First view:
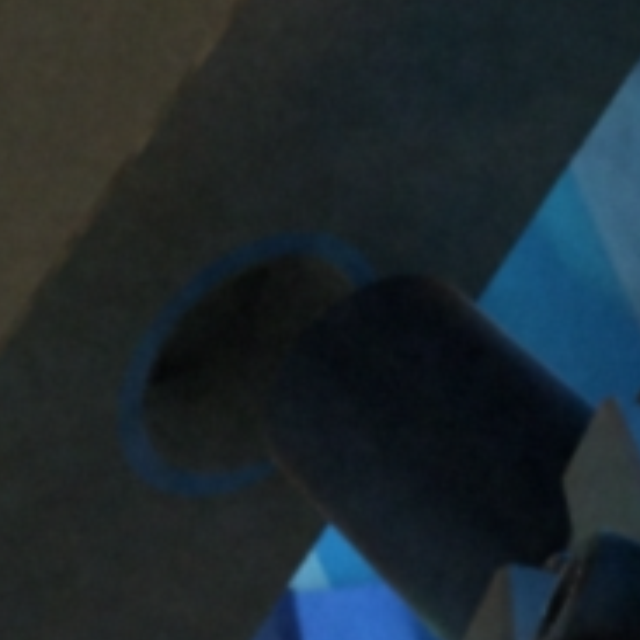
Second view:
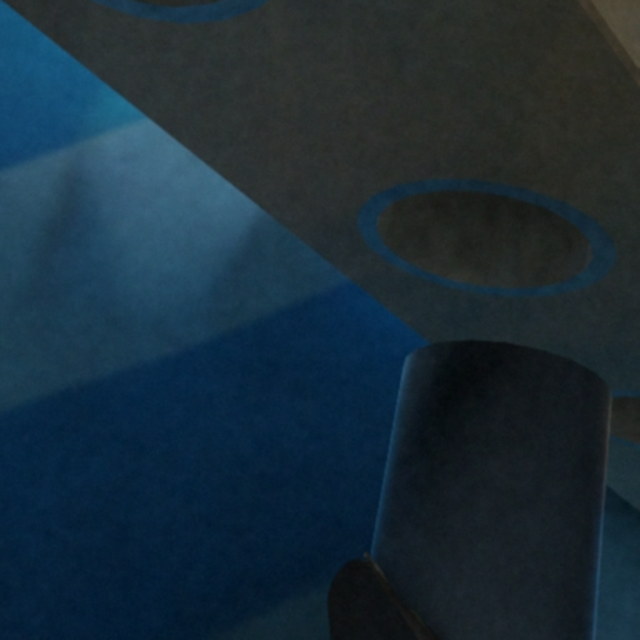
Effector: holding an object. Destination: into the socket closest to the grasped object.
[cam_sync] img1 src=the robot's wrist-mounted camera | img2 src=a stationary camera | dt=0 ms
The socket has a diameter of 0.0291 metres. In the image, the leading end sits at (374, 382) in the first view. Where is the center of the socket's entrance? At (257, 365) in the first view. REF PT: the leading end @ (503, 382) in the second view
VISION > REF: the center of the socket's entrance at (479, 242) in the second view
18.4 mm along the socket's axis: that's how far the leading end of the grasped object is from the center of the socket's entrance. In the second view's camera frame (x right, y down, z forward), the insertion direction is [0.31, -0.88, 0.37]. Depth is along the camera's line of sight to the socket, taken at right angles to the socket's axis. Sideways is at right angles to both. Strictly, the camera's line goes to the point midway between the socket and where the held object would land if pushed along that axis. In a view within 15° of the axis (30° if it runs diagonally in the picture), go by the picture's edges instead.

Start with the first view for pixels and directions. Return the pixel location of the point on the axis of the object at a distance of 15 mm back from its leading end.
(451, 455)
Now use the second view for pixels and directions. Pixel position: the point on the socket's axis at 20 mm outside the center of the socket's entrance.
(454, 370)
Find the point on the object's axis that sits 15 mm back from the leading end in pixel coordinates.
(490, 486)
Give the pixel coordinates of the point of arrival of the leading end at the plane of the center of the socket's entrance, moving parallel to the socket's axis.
(523, 266)
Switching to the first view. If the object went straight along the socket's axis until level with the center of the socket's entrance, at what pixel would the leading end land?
(280, 303)
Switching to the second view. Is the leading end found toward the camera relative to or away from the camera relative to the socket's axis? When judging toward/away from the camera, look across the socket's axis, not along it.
Away
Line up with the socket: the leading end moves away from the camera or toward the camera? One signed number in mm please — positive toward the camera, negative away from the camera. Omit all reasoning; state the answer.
5
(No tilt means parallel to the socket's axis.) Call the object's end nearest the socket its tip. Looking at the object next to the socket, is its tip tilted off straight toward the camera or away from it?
Its tip is tilted off away from the camera.
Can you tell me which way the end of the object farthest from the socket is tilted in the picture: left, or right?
Right
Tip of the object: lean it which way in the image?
Right
